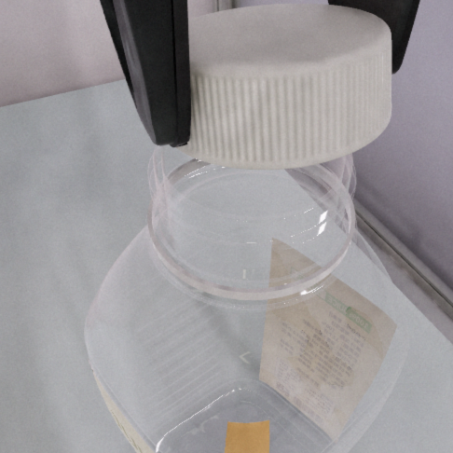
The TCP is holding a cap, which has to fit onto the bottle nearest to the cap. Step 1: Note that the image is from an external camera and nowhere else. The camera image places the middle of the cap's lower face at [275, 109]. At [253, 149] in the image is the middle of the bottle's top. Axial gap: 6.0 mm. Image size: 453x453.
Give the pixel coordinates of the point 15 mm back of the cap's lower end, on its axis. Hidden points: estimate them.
[270, 32]

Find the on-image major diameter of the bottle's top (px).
201 px

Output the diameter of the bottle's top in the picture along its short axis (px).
123 px

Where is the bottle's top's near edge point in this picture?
[247, 222]

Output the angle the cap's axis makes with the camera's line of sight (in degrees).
65°

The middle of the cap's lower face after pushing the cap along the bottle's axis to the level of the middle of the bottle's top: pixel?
[274, 135]

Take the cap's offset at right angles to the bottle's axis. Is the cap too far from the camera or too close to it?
Too far from the camera, by 4.6 mm.

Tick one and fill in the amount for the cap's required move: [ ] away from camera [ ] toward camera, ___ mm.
Toward camera, 4.6 mm

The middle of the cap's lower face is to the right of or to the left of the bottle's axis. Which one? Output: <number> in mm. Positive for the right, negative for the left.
4.0

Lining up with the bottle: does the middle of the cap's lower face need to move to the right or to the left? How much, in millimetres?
left, 4.0 mm

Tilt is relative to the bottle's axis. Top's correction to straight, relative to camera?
8° toward the camera.

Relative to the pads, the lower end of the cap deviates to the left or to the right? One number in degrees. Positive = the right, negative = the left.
0

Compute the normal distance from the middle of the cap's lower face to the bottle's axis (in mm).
6.1 mm
